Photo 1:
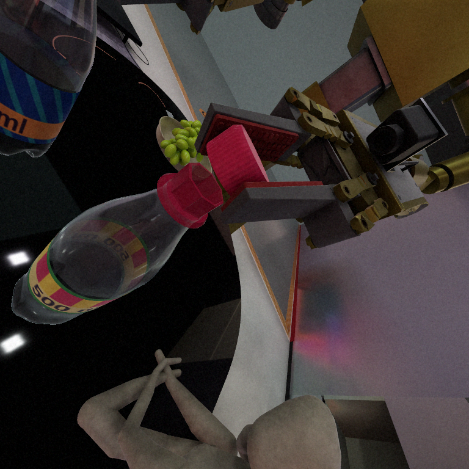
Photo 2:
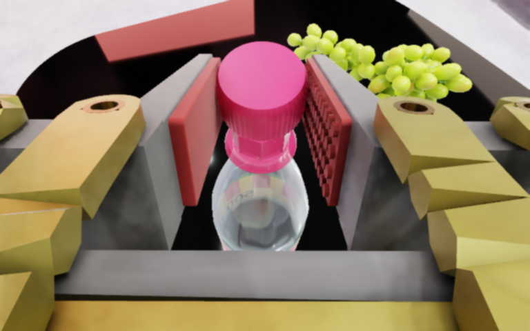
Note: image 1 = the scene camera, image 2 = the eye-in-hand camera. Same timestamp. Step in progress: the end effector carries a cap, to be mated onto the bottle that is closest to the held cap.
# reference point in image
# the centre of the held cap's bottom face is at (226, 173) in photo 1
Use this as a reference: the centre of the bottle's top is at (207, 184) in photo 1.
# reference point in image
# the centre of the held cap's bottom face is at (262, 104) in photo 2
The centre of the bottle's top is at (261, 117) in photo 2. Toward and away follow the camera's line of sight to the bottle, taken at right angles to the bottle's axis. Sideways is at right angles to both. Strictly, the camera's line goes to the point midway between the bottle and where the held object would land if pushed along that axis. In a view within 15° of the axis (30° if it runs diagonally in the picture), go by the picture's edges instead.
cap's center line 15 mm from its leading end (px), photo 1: (254, 156)
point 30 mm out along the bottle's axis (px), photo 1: (260, 145)
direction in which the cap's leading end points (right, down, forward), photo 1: [-0.86, 0.38, 0.35]
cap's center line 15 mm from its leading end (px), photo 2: (261, 75)
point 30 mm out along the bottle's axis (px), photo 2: (261, 54)
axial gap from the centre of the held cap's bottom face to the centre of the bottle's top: 10.2 mm
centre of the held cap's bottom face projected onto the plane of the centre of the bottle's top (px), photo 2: (261, 122)
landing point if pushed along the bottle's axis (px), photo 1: (210, 185)

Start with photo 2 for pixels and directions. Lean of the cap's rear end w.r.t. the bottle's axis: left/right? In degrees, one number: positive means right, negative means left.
-1

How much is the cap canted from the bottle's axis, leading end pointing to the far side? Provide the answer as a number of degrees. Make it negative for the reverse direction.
6

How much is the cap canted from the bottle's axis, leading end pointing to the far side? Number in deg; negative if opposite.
6

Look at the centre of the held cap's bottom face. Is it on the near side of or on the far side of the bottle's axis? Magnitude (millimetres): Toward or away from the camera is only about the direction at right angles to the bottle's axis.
near side, 2.4 mm

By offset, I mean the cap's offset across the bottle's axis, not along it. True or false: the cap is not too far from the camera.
True
